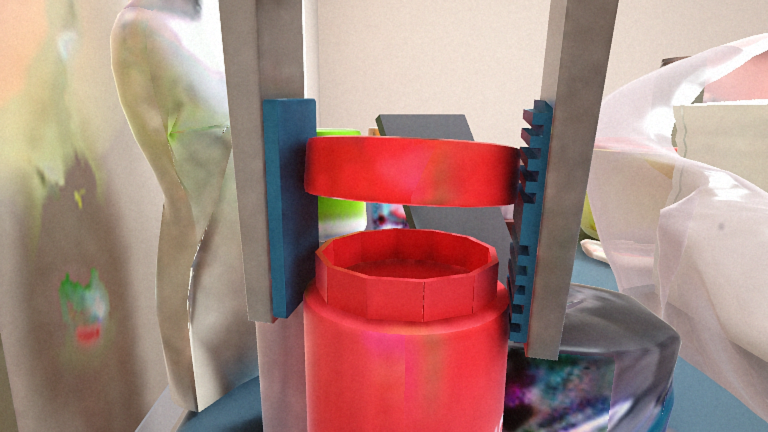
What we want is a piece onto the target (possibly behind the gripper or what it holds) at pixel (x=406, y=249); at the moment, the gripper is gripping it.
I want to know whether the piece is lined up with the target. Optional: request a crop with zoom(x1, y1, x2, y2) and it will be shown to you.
zoom(240, 60, 540, 360)
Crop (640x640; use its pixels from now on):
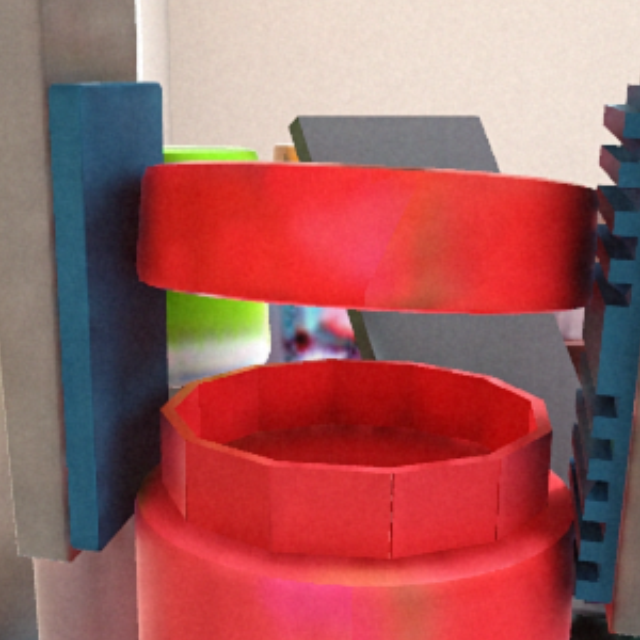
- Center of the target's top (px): (355, 404)
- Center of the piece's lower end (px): (361, 291)
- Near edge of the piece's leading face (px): (363, 311)
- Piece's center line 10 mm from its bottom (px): (367, 197)
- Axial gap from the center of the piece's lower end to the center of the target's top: 12 mm
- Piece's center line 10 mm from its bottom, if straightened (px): (363, 197)
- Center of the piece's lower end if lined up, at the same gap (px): (357, 294)
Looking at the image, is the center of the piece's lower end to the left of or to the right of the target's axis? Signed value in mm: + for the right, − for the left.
0
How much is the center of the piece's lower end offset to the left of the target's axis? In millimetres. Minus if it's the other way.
0
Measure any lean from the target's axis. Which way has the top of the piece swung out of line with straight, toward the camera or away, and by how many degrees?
Away from the camera, 6°
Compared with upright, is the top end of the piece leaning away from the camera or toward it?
away
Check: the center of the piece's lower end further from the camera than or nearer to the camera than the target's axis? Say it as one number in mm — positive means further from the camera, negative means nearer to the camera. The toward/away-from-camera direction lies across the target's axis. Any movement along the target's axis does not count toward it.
2
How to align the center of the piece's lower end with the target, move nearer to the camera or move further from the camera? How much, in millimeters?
Nearer, 2 mm
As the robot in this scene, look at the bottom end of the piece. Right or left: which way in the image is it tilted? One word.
left
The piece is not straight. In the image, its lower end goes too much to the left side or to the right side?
left
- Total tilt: 6°
